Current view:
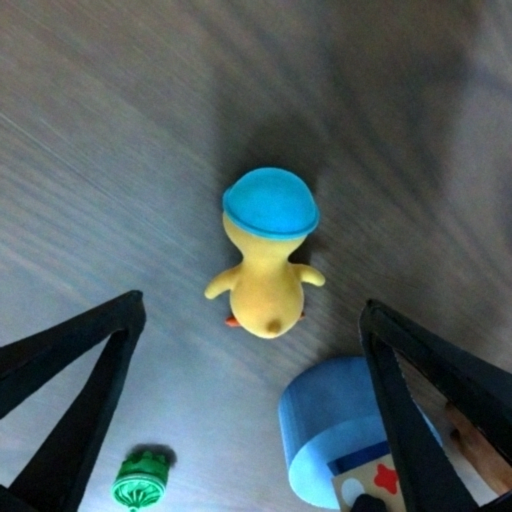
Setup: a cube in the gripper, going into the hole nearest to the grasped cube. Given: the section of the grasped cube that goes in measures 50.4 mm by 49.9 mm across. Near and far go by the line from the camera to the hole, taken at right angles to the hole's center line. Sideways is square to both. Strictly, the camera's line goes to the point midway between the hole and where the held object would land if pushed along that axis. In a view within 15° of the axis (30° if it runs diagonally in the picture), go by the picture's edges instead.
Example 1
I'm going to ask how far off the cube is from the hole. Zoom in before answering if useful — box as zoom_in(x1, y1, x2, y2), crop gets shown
zoom_in(290, 352, 450, 512)
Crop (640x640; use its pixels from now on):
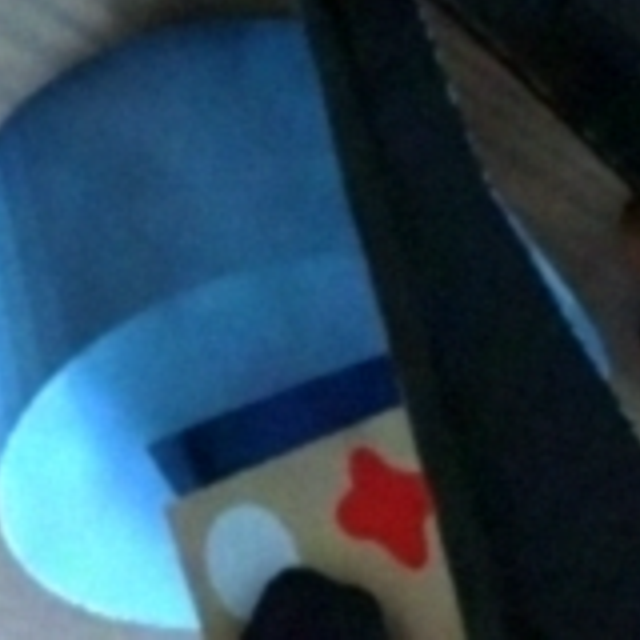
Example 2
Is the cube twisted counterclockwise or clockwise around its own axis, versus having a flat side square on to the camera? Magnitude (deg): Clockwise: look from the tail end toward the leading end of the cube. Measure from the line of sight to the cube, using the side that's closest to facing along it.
Counterclockwise, 3°
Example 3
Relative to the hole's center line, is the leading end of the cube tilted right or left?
Left
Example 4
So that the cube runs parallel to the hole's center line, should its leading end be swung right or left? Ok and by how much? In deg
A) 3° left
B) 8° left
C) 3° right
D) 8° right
C
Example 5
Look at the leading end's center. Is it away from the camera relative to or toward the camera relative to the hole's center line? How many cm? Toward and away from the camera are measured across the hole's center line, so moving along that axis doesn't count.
0.0 cm
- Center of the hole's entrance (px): (303, 464)
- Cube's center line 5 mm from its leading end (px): (333, 547)
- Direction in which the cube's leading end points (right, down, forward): [-0.10, -0.34, 0.94]
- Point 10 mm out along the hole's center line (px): (329, 527)
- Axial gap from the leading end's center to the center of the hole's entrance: 0.8 cm
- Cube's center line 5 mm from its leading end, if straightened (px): (332, 548)
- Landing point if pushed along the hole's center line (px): (299, 466)
